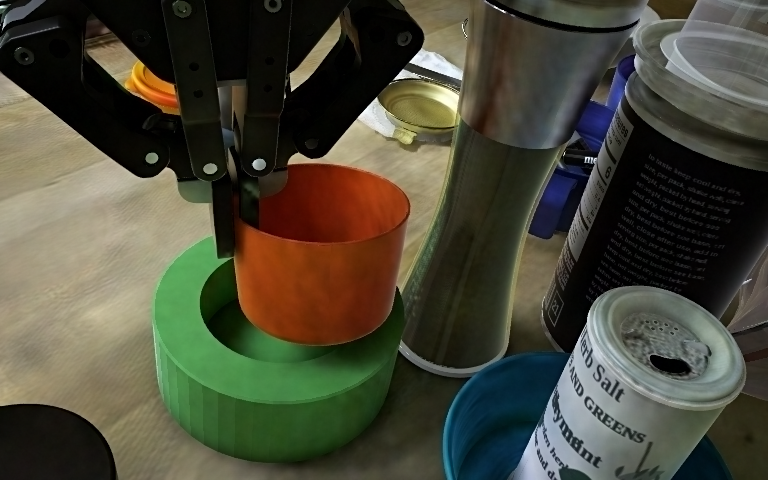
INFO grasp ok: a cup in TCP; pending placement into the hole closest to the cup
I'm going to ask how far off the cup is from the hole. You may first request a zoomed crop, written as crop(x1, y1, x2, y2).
crop(90, 40, 530, 480)
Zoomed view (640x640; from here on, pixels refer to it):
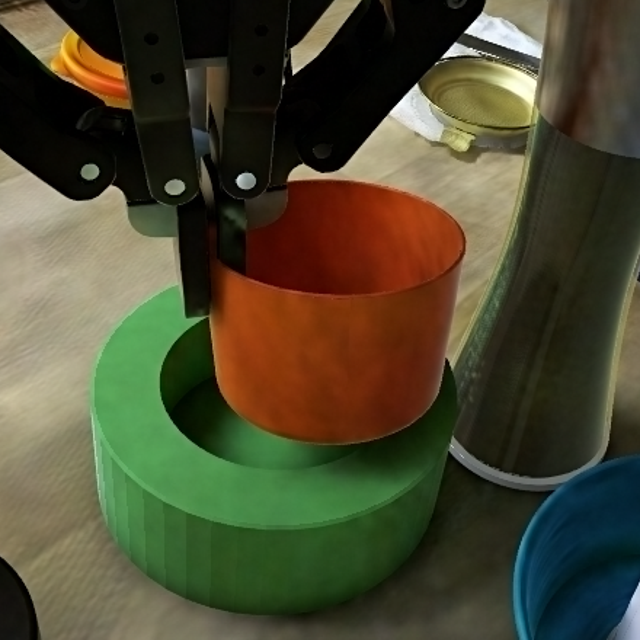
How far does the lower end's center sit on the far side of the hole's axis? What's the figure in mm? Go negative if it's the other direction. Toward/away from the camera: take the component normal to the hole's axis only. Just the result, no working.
-6
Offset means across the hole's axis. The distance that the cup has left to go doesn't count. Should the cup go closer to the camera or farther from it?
Farther
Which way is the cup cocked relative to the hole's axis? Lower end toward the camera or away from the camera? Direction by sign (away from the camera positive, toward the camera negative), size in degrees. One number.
-11
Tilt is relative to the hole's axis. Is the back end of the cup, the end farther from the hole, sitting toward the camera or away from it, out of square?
Away from it
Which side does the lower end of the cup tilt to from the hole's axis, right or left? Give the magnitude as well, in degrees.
right, 4°
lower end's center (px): (329, 384)
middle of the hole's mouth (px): (279, 378)
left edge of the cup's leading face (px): (224, 379)
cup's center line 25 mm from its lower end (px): (332, 312)
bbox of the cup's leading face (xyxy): [223, 329, 432, 448]
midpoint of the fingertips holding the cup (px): (210, 289)
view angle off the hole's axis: 45°
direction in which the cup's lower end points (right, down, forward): [-0.08, 0.87, 0.49]
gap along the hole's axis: 6 mm
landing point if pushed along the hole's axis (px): (327, 396)
